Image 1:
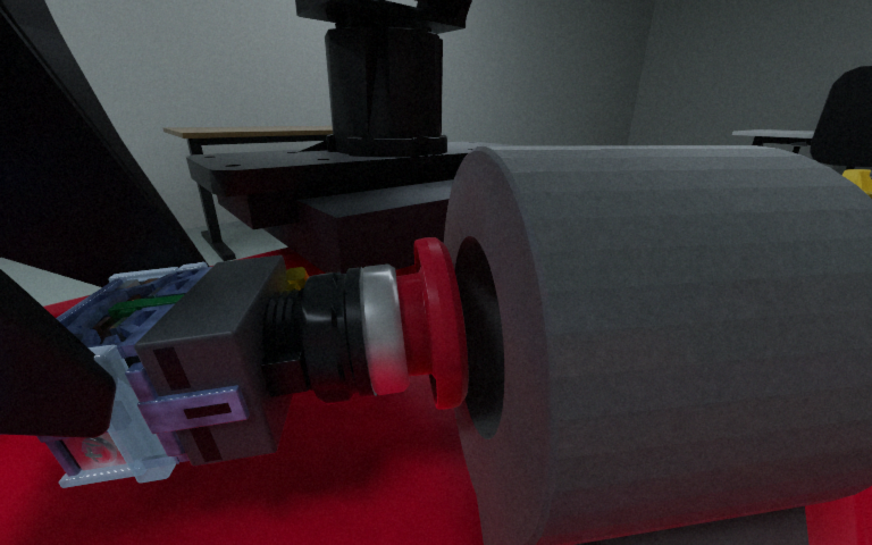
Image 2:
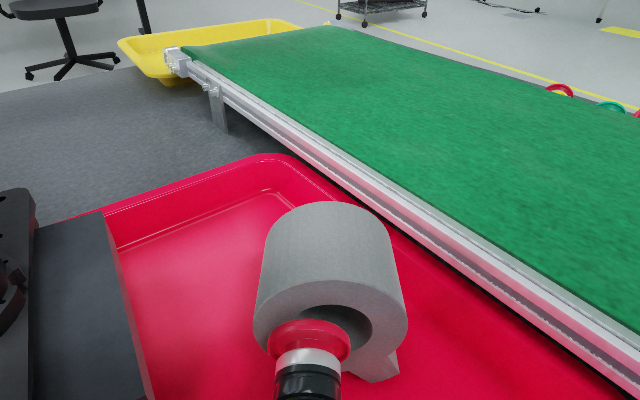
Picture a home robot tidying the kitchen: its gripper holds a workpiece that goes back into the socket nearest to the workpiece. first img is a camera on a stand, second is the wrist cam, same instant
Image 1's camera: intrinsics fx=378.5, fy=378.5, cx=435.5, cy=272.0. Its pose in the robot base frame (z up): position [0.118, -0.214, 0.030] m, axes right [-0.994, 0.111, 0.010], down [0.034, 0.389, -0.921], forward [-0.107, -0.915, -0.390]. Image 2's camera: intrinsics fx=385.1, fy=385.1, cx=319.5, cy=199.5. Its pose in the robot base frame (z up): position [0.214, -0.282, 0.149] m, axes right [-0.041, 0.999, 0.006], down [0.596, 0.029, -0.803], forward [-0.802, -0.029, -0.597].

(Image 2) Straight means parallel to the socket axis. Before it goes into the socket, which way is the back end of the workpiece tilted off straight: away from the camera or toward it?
The back end is tilted 5° away from the camera.
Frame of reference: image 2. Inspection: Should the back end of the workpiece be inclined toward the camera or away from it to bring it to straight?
The back end should be inclined 5° toward the camera.
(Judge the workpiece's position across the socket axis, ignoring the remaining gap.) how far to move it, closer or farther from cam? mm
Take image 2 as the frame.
closer, 1.7 mm
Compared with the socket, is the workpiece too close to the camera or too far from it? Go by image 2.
Too far
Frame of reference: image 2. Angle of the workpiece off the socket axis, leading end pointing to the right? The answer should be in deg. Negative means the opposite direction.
1
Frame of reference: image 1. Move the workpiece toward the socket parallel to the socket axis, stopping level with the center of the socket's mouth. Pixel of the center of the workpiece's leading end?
(461, 317)
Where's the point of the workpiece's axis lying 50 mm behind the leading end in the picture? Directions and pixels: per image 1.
(237, 348)
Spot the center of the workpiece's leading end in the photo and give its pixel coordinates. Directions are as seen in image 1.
(458, 317)
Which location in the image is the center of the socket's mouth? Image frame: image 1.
(472, 333)
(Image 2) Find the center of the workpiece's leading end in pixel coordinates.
(309, 335)
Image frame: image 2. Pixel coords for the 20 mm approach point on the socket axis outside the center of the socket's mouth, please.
(331, 371)
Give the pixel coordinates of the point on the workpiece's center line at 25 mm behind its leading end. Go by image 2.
(307, 388)
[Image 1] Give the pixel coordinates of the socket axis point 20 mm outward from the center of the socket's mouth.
(376, 341)
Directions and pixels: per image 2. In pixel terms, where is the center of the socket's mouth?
(330, 331)
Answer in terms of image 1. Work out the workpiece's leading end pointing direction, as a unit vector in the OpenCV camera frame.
[0.99, -0.12, 0.10]
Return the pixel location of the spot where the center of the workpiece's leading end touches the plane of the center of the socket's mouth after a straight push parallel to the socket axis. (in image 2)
(309, 333)
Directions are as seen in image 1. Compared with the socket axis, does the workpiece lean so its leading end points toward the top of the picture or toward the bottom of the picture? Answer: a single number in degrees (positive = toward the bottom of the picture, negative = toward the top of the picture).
-4
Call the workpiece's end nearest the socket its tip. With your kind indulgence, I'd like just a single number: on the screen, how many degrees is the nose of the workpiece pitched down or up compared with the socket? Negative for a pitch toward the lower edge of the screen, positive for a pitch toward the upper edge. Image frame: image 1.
+4°
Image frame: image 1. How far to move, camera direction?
9.5 mm toward the camera.
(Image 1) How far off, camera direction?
9.5 mm too far from the camera.
